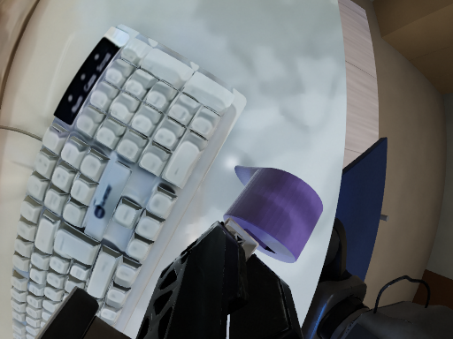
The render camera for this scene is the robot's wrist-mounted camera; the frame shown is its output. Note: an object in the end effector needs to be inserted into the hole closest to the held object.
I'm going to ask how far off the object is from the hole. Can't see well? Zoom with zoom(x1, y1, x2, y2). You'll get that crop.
zoom(170, 160, 290, 280)
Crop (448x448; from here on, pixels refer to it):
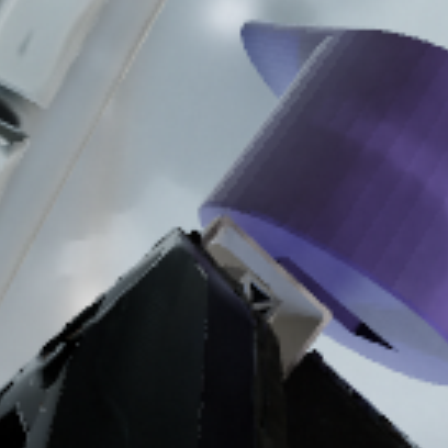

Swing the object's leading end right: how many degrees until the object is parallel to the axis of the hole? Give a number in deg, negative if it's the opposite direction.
-2

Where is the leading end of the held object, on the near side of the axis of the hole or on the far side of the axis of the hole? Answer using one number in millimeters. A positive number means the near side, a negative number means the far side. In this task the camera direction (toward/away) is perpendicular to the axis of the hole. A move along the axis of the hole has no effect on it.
2.4

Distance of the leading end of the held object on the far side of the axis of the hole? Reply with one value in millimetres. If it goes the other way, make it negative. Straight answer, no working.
-2.4

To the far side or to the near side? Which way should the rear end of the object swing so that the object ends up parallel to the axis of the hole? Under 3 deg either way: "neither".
neither
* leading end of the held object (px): [266, 263]
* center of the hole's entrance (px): [328, 303]
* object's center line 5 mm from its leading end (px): [246, 290]
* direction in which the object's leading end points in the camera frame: [0.61, -0.69, 0.40]
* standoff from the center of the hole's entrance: 0.6 mm
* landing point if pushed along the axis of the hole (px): [269, 260]
